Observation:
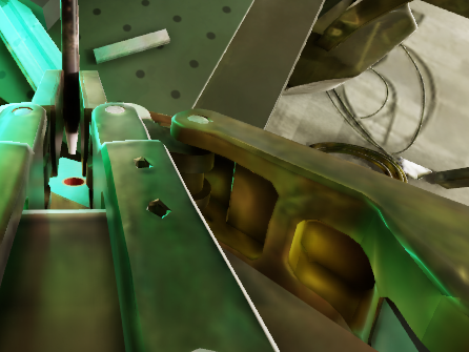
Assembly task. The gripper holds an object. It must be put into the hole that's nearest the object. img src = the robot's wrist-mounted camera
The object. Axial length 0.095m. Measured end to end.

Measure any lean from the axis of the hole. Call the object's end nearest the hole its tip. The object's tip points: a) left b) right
a
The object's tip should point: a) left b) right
b
